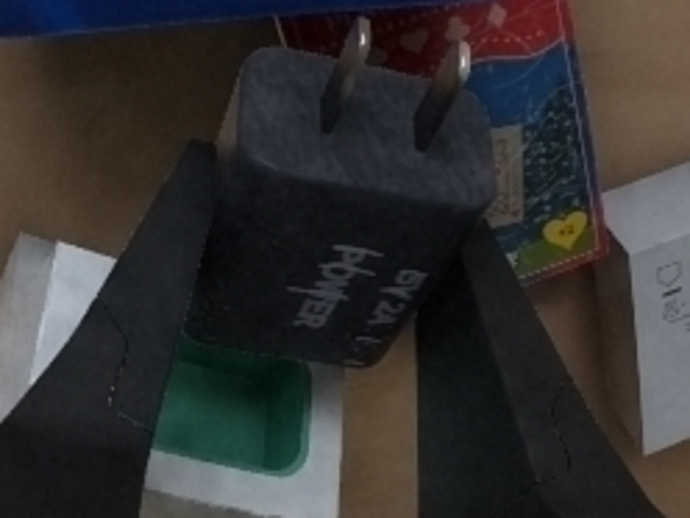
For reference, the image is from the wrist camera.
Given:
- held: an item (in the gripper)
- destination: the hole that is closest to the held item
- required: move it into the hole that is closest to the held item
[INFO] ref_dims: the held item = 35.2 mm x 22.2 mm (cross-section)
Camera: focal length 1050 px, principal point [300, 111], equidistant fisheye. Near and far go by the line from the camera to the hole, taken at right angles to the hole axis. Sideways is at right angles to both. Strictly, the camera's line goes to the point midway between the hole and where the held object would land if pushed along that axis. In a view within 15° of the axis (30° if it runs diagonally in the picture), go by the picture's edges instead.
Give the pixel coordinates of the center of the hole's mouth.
[210, 392]

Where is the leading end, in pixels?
[281, 302]

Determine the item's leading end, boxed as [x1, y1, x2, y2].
[172, 233, 384, 371]

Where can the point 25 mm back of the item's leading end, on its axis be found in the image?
[326, 214]

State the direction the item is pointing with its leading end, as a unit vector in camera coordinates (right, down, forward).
[-0.27, 0.65, 0.71]

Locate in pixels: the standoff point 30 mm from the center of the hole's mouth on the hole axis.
[286, 333]

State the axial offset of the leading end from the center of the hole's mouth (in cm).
2.38

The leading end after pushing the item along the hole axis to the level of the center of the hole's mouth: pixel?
[223, 351]

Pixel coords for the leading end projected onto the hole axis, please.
[268, 347]

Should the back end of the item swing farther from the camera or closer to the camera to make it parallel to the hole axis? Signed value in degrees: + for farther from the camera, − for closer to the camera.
3

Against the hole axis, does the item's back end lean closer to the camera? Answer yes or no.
Yes

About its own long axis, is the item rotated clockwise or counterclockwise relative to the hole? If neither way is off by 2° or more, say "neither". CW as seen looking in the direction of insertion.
neither

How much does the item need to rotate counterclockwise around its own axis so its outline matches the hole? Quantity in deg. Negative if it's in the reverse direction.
-1

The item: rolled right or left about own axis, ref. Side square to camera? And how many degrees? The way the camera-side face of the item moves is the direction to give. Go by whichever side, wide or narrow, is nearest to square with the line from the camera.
21° right

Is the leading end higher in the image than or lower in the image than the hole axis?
Higher

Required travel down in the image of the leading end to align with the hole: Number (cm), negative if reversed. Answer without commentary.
0.42

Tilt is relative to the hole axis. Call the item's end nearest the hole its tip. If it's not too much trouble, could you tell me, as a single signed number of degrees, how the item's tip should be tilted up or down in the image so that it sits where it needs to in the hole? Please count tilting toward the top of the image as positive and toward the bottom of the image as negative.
+12°

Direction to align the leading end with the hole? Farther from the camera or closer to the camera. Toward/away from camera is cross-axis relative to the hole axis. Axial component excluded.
Closer

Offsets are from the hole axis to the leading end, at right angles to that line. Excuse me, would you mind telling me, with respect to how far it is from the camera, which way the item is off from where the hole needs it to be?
Too far from the camera
